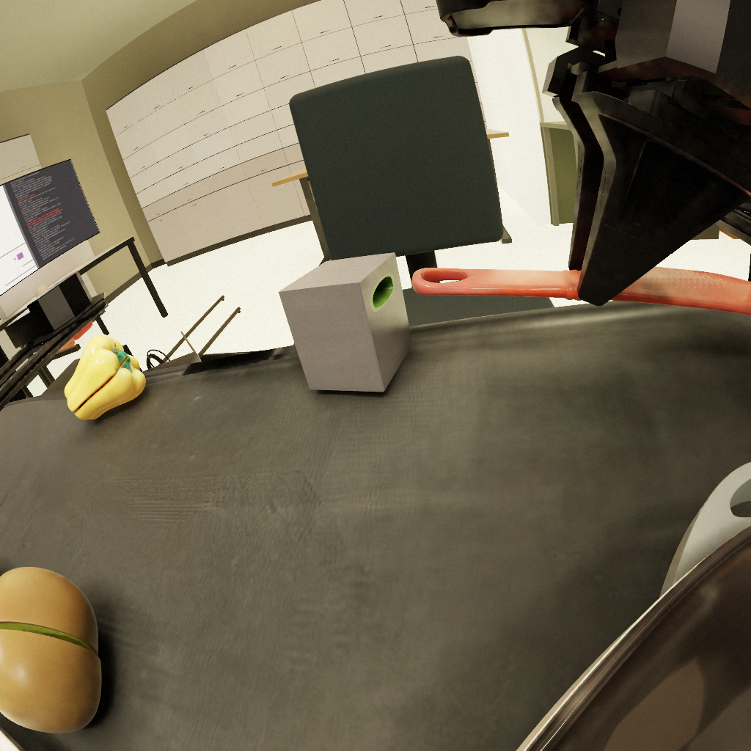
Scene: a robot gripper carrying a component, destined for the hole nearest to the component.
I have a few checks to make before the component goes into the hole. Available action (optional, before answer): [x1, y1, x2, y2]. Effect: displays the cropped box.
[320, 140, 610, 430]
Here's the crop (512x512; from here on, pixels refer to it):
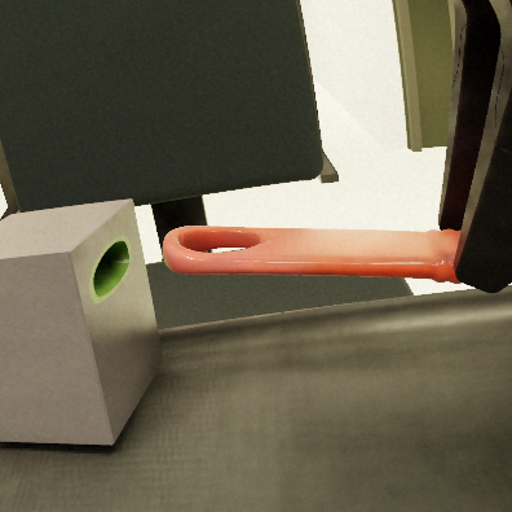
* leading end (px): (163, 249)
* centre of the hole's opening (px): (112, 267)
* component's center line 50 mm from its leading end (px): (371, 248)
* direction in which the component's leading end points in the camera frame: [-0.95, -0.03, 0.31]
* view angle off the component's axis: 77.3 degrees
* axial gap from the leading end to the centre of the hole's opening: 15 mm
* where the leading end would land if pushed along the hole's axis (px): (108, 253)

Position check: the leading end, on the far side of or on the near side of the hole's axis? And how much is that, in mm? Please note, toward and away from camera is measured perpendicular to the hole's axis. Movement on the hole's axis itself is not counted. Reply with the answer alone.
near side, 2 mm

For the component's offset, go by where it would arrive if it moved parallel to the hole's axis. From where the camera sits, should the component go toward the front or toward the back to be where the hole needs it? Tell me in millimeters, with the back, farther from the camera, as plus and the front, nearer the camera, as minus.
+2 mm

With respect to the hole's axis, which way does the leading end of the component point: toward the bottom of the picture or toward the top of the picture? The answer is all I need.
up

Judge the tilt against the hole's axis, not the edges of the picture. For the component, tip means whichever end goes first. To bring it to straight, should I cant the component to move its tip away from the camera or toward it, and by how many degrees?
Tip away from the camera, 5.1°

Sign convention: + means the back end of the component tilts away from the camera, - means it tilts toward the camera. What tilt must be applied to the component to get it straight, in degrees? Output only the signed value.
-5.1
